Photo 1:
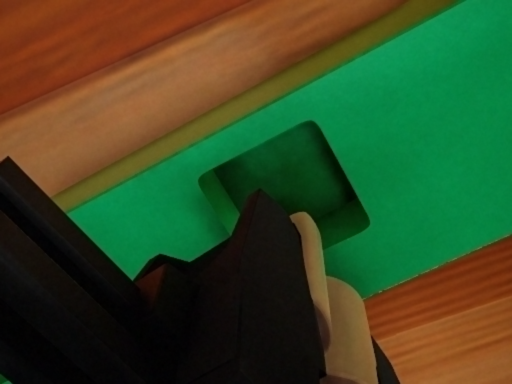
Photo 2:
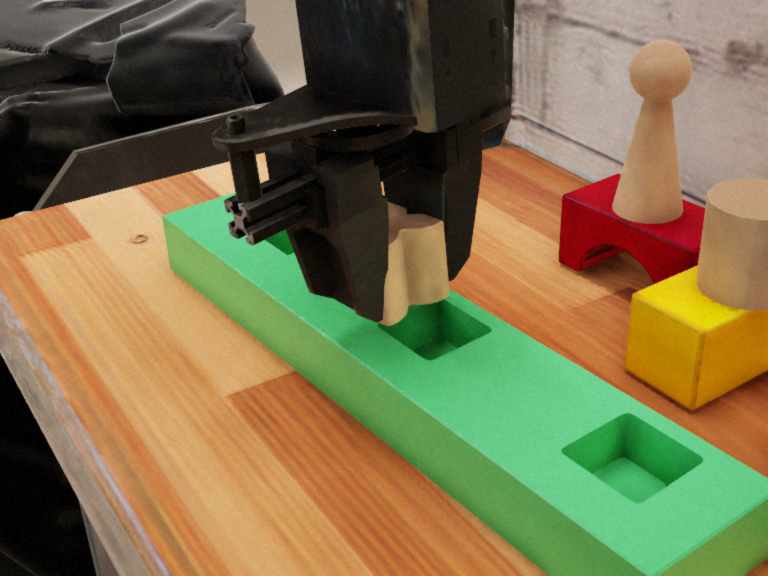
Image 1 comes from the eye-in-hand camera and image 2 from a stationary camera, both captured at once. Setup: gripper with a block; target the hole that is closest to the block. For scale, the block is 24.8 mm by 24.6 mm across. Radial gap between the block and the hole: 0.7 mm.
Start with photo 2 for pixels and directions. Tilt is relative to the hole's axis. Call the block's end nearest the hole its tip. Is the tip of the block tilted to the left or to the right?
The tip is tilted to the right.

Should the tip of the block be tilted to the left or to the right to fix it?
The tip should be tilted to the left.

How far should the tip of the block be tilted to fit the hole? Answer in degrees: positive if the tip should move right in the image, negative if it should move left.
-4°

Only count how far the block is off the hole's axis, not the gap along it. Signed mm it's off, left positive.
12 mm
